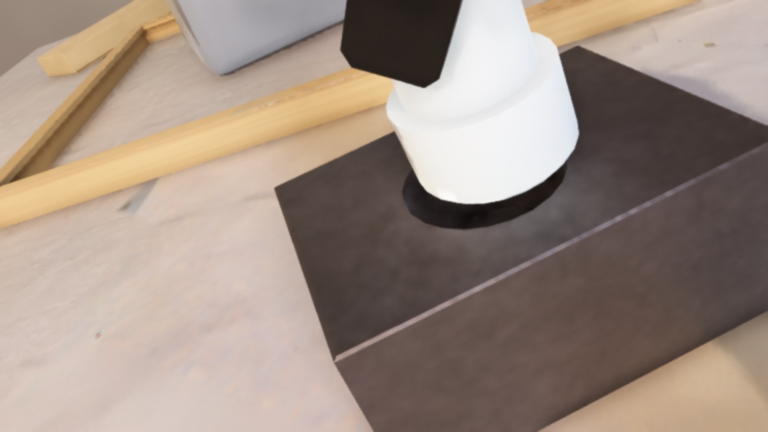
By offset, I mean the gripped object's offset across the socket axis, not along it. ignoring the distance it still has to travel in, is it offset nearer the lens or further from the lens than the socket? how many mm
nearer the lens, 0.9 mm
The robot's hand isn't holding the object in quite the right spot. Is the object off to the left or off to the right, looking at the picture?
It's off to the right.
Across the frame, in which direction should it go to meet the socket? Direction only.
left
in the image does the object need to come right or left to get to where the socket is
left
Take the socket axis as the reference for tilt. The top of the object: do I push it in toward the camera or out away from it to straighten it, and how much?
Out away from the camera, 2 degrees
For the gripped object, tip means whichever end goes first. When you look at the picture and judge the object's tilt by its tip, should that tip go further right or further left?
The tip should go further left.
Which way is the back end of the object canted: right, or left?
It's canted left.
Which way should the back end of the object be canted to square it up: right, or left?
It should be canted right.
